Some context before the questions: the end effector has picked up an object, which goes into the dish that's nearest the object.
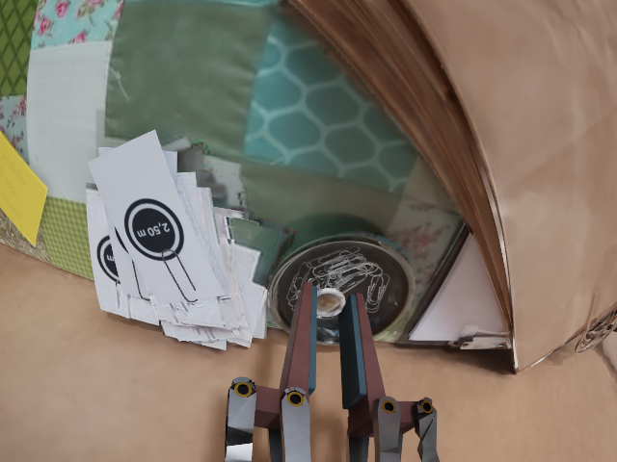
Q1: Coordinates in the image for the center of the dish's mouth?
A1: (343, 301)

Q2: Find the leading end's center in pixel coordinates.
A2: (327, 301)

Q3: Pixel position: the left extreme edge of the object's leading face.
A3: (309, 303)

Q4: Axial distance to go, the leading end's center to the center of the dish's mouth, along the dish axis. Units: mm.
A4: 8.3 mm

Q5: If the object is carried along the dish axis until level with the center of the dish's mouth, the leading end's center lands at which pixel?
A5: (326, 291)

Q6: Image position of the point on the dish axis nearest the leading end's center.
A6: (344, 311)

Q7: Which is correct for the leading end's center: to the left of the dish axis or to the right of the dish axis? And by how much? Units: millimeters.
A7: left, 9.0 mm

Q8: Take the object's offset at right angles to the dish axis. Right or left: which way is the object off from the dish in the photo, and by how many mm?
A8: Left, 9.0 mm

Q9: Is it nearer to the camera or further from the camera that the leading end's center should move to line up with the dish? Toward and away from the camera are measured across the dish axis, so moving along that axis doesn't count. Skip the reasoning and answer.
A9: further

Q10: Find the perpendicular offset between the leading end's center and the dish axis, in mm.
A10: 13.5 mm
